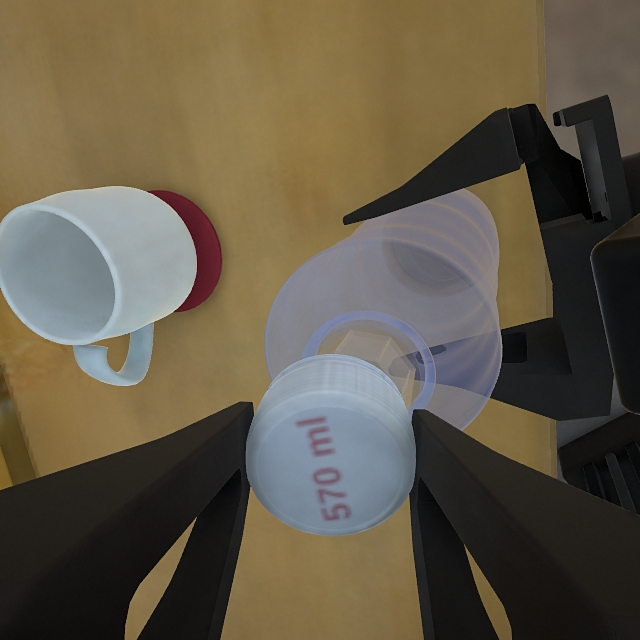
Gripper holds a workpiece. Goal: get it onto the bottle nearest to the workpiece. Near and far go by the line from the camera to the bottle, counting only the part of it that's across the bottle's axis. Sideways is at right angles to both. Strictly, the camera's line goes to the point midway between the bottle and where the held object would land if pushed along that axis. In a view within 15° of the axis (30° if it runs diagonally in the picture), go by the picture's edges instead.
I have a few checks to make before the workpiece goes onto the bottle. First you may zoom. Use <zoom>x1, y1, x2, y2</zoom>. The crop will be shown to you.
<zoom>180, 260, 480, 560</zoom>
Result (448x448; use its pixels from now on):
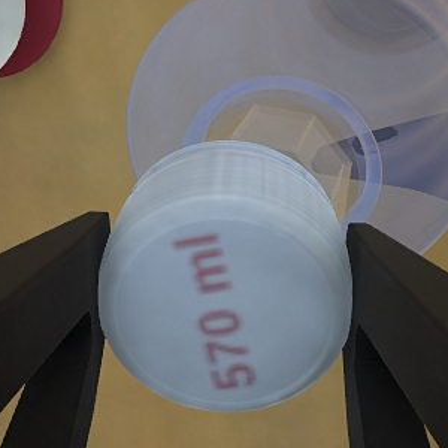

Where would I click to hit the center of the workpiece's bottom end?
(228, 238)

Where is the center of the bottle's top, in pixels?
(257, 211)

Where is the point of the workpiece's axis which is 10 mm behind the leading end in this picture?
(226, 276)

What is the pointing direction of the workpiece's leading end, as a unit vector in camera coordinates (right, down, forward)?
[0.06, -0.35, 0.94]

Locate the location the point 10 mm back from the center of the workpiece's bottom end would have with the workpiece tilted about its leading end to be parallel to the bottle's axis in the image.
(209, 273)

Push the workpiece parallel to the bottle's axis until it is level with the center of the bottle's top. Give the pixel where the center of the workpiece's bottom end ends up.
(253, 194)

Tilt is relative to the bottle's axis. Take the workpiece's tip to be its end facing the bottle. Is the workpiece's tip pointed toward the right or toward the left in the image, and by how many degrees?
Toward the left, 12.8°

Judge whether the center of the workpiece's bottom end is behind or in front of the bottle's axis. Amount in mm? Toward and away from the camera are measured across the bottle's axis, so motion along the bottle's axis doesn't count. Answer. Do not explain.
In front, 2.5 mm

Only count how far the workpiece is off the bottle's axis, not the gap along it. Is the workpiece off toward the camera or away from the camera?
toward the camera

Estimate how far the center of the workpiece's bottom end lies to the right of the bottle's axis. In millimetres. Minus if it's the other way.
-1.9

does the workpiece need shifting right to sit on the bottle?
yes

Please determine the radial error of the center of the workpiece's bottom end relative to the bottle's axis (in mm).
3.1 mm
